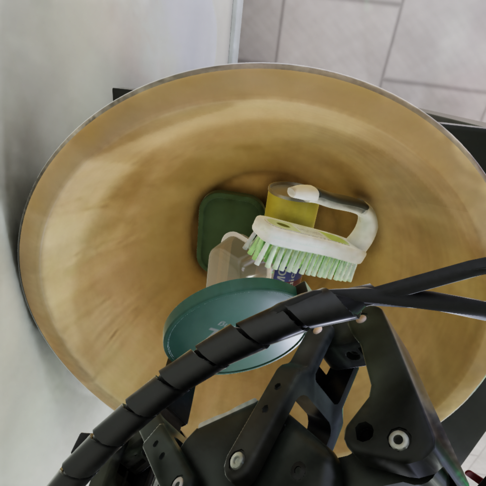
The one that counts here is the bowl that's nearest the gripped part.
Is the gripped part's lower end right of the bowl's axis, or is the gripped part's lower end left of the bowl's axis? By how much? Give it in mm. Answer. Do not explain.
6.1 mm left

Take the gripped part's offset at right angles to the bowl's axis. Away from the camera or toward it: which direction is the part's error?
Toward the camera.

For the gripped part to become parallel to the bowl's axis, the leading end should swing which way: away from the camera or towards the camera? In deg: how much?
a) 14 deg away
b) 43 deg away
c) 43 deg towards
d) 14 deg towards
a

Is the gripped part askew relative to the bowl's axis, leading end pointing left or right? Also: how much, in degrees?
20 deg left

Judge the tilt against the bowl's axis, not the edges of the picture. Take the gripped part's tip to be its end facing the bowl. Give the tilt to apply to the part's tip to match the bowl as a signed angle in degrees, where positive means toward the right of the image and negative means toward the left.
+20°
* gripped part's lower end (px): (238, 326)
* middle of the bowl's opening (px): (247, 329)
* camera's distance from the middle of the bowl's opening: 22.6 cm
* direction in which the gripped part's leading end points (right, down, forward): [-0.19, -0.67, 0.72]
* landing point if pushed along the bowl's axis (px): (242, 306)
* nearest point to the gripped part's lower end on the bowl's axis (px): (244, 351)
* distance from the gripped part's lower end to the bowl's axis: 19.6 mm
